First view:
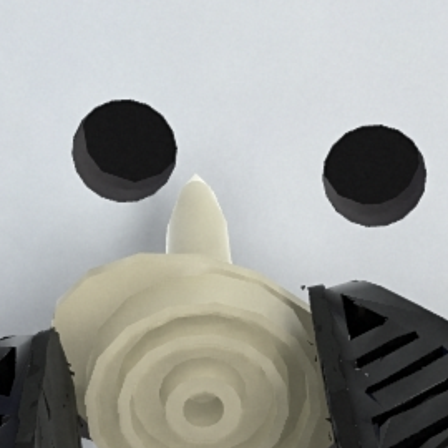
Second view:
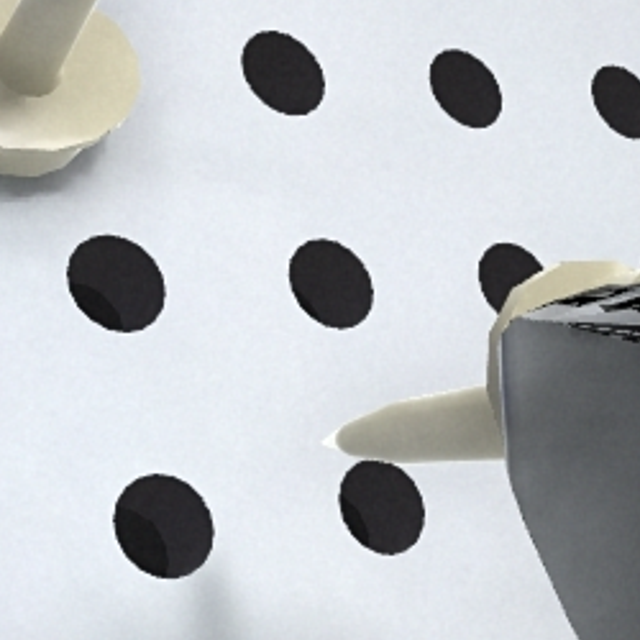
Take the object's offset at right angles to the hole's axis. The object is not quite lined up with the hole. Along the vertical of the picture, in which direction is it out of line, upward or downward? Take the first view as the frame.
Upward
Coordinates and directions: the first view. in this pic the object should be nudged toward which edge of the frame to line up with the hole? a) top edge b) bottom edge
b
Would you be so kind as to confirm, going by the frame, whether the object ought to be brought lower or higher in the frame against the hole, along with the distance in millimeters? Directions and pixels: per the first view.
Lower, 1.0 mm
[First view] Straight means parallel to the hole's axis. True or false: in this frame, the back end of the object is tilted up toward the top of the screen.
False
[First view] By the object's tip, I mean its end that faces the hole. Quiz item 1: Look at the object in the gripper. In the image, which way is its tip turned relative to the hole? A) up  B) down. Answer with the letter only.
A
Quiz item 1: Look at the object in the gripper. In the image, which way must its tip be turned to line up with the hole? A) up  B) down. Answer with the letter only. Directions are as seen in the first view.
B
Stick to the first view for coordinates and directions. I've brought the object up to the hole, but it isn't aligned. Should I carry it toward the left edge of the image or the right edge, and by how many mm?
The left edge, 7.7 mm
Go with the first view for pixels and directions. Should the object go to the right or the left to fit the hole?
It should go to the left.
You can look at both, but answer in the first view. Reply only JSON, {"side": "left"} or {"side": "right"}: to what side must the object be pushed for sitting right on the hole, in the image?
{"side": "left"}
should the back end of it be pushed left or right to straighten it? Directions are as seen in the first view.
left
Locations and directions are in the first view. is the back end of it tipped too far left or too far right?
right
